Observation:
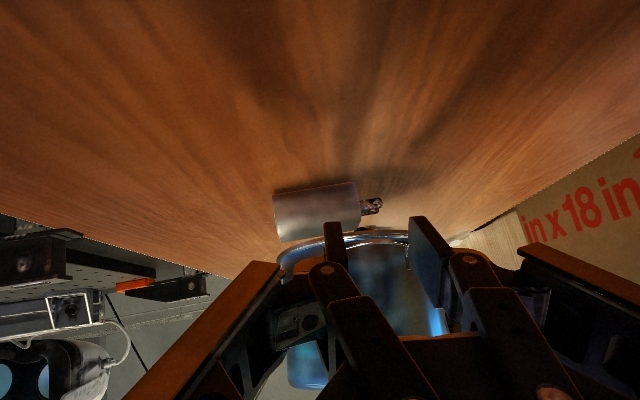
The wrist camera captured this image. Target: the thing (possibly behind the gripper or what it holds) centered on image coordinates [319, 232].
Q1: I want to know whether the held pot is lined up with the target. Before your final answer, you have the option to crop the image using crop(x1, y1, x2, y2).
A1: crop(210, 110, 480, 380)
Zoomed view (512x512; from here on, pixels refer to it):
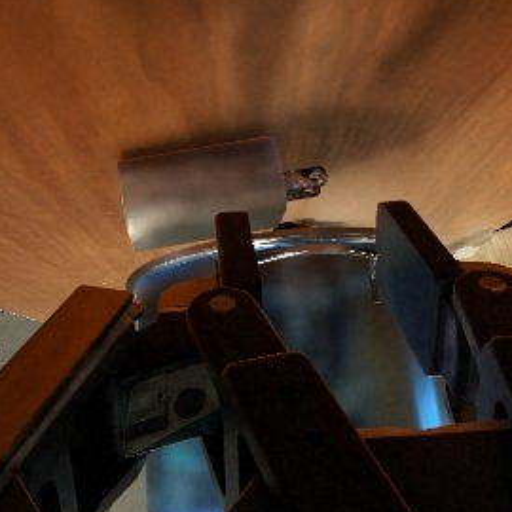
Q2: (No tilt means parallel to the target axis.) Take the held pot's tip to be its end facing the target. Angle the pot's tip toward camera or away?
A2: toward
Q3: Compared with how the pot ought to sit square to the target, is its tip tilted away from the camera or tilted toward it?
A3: Away from the camera
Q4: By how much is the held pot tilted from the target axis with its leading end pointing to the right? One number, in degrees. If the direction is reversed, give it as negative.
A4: +5
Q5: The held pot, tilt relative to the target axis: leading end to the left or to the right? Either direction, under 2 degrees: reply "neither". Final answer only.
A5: right
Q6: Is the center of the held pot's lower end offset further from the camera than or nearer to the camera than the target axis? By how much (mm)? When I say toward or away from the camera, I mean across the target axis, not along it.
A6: Can't tell exactly from this view: somewhere between 5 mm further and 17 mm further. I'd look again from closer, or from another side.
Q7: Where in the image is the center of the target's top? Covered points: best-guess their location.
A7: (207, 233)
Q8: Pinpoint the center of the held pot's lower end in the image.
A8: (280, 273)
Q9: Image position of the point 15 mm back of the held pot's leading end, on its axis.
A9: (285, 320)
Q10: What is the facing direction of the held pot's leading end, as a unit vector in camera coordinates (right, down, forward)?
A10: [-0.08, -0.93, 0.37]
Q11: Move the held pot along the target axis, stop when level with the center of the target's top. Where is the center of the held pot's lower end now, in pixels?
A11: (270, 227)
